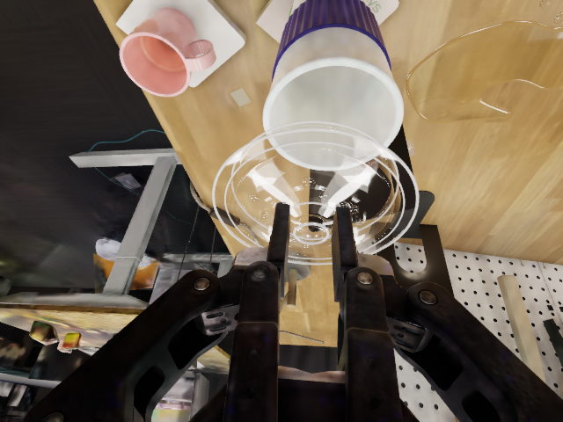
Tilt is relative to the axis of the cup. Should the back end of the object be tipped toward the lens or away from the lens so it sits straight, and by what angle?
Away from the lens, 5°
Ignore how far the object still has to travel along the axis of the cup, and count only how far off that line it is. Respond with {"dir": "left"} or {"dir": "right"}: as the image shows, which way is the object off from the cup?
{"dir": "left"}
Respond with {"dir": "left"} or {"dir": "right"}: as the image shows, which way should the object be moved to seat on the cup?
{"dir": "right"}
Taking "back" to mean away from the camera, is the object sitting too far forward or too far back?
too far forward
